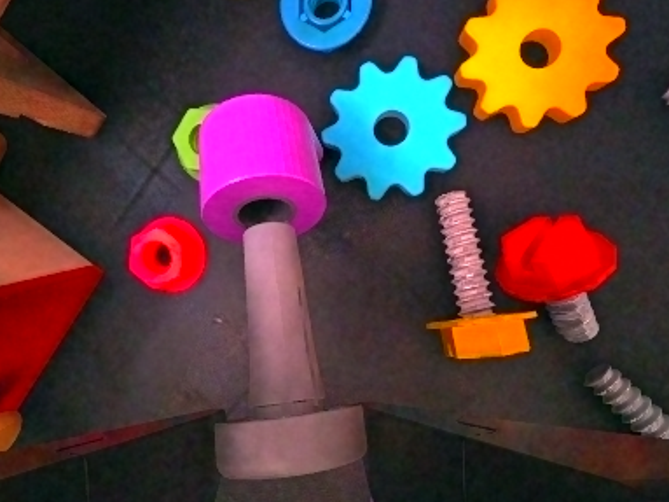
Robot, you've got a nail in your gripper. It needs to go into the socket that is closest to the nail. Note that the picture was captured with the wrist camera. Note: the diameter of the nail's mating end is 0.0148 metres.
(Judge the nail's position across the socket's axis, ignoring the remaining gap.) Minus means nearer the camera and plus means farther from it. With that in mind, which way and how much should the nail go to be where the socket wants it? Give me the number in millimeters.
+1.8 mm

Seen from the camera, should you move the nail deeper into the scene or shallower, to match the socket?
Deeper

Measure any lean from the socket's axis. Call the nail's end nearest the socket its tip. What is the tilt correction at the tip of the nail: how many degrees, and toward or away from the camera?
5° away from the camera

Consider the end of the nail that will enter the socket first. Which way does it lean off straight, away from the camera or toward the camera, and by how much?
Toward the camera, 5°

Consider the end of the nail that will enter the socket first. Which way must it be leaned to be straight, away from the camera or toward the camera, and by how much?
Away from the camera, 5°
